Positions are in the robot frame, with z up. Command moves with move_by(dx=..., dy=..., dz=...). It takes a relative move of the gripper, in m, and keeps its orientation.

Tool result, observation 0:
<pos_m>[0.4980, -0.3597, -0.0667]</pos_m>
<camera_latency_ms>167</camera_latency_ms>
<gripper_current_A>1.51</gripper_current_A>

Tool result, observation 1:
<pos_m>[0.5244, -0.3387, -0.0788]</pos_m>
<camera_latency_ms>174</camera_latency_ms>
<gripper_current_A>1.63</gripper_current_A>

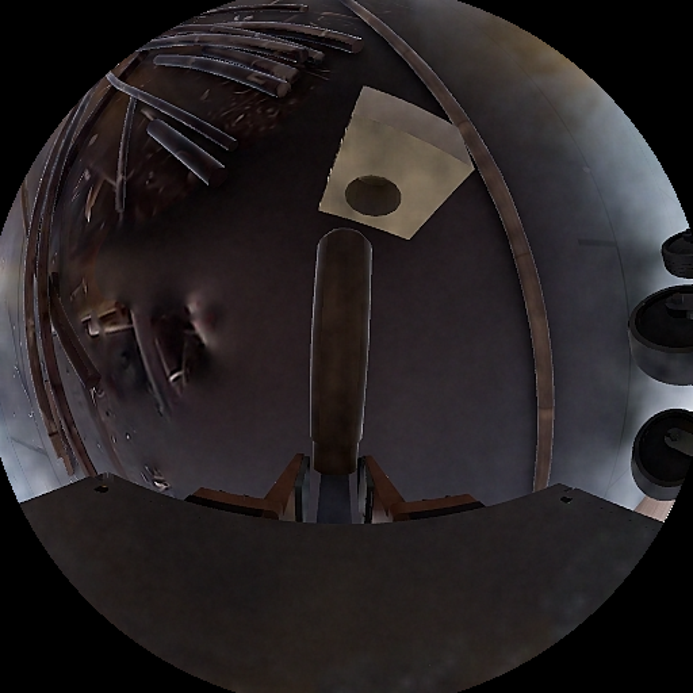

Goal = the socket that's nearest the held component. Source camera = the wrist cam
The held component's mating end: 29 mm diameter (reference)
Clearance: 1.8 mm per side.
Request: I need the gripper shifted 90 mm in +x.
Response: move_by(dx=0.0900, dy=0.0000, dz=0.0000)

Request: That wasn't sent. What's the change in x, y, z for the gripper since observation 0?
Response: [0.0264, 0.0210, -0.0121]

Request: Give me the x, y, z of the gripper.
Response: [0.5244, -0.3387, -0.0788]
